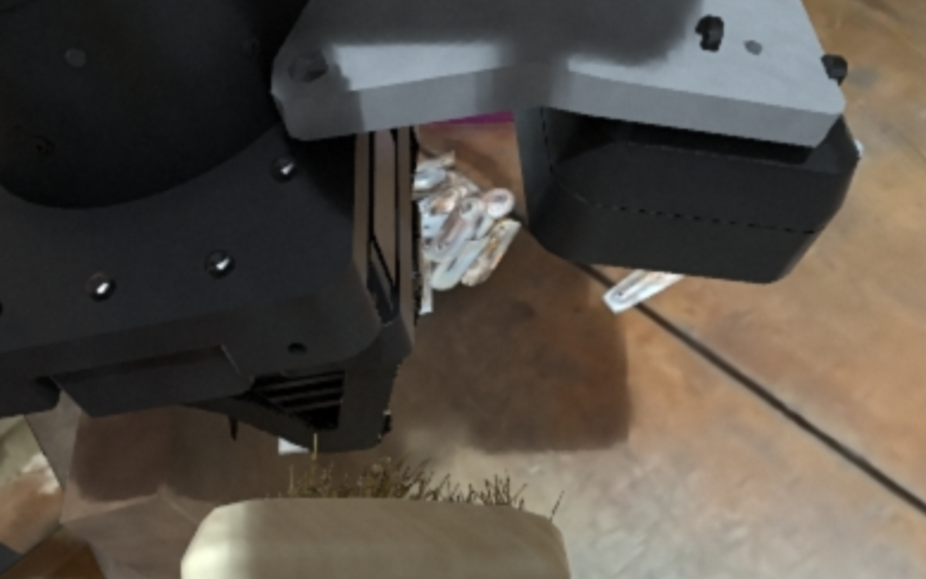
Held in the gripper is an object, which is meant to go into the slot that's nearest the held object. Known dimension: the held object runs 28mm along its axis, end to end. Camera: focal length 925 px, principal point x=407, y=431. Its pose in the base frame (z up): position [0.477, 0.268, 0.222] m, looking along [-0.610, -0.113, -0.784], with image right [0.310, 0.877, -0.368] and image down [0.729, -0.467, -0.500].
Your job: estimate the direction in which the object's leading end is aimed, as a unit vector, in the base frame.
[-0.28, -0.95, 0.10]
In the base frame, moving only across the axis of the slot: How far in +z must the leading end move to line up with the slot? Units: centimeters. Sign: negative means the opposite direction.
0.5
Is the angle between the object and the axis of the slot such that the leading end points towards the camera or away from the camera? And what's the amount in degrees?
Towards, 5.1°
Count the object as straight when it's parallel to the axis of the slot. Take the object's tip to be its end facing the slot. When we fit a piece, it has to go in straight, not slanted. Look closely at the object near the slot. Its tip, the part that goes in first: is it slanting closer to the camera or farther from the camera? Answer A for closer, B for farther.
A
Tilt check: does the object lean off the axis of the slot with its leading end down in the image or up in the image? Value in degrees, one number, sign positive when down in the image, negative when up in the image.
-3.0
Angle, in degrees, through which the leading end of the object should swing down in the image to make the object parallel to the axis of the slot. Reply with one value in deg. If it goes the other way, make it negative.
3.0
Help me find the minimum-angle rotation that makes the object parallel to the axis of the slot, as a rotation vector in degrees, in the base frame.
[6, -2, -1]
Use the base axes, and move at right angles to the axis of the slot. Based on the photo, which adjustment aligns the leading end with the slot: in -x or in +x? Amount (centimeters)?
-x, 0.7 cm
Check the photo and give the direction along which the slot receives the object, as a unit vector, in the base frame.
[-0.30, -0.96, 0.00]
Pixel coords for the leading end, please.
x=279, y=438
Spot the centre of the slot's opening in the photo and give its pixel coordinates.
x=232, y=412
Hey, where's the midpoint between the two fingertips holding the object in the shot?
x=350, y=424
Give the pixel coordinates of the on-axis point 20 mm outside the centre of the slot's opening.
x=305, y=392
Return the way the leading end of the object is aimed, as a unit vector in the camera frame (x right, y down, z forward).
[-0.96, 0.19, 0.20]
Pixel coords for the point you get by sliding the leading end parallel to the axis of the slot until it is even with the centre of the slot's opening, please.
x=241, y=448
